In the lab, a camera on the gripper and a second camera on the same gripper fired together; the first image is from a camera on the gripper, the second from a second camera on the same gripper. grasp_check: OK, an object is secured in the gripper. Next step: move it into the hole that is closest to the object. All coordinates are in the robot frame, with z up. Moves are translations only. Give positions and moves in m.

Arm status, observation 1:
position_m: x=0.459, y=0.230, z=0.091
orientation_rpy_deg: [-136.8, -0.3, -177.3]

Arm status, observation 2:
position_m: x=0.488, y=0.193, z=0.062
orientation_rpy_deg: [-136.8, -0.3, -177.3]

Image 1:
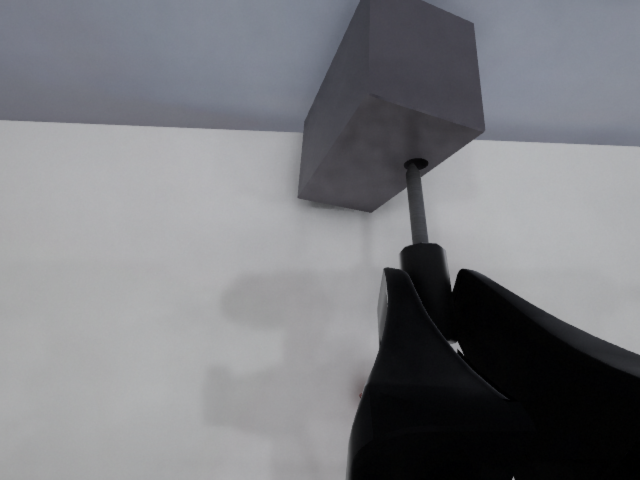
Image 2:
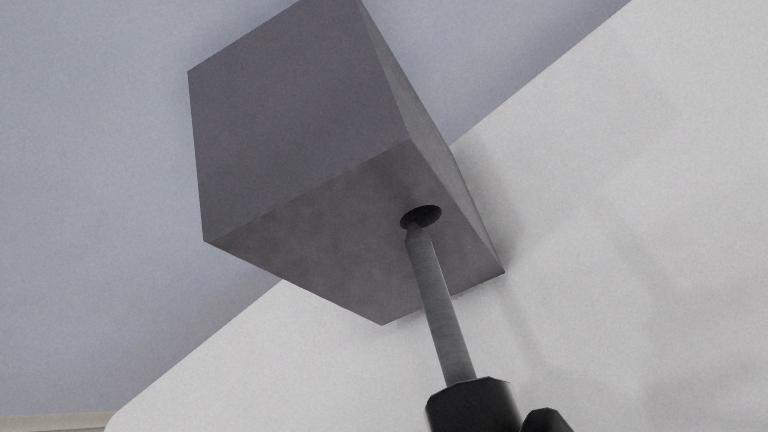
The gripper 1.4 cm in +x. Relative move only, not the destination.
x=0.014, y=0.000, z=0.000
